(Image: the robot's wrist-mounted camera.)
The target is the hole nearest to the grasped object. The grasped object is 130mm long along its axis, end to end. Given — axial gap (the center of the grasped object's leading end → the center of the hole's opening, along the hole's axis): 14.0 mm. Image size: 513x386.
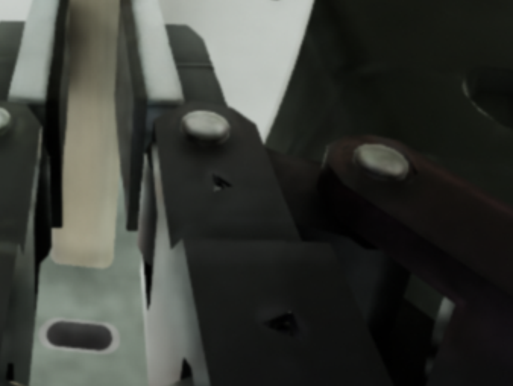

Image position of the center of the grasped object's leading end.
[81, 260]

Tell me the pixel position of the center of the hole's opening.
[79, 335]

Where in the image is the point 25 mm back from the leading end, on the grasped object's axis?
[85, 178]

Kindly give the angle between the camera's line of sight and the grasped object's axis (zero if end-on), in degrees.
40

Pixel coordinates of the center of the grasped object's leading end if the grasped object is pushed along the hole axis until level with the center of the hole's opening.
[81, 296]

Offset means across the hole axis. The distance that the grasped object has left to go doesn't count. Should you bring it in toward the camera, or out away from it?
In toward the camera

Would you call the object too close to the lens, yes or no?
No

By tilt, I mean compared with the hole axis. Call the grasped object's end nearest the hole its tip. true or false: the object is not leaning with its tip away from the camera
true

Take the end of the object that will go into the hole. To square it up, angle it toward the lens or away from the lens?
Away from the lens

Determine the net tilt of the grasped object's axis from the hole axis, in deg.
5
